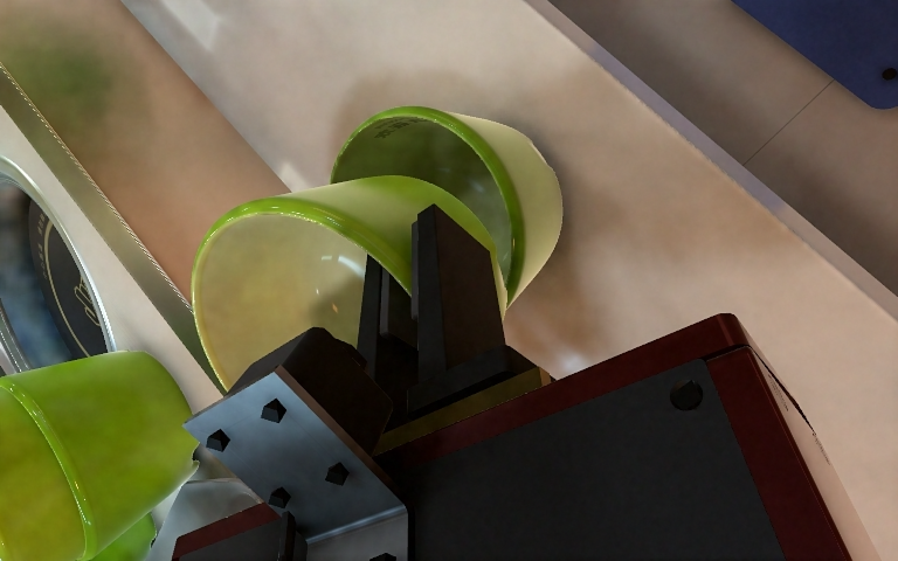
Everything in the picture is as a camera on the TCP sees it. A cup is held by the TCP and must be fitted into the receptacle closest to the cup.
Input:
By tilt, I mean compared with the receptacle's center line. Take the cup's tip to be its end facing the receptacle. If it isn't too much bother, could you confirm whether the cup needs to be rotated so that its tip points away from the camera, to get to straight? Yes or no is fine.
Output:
No

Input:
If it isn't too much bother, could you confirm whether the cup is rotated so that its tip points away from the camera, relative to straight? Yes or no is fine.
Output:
Yes

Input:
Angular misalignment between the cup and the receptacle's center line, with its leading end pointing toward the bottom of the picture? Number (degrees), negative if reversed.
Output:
-10

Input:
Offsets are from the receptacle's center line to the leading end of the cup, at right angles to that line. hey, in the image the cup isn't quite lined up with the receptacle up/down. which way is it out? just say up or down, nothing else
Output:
down

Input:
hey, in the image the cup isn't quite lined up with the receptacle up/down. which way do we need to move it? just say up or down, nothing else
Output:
up

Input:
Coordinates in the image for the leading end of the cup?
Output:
[410, 276]

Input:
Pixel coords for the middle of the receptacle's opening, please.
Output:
[410, 233]

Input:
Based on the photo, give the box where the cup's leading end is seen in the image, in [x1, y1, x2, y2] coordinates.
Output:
[324, 174, 507, 363]

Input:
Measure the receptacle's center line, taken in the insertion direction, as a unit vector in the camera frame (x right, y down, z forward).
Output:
[0.56, -0.28, 0.78]

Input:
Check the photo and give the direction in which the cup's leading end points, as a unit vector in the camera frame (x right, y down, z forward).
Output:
[0.42, -0.42, 0.81]

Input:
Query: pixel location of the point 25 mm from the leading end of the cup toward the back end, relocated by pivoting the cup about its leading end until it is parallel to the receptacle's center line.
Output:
[372, 293]

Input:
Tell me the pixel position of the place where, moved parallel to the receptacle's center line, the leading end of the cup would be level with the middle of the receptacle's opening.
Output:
[427, 268]

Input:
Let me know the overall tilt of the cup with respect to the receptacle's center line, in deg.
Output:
11
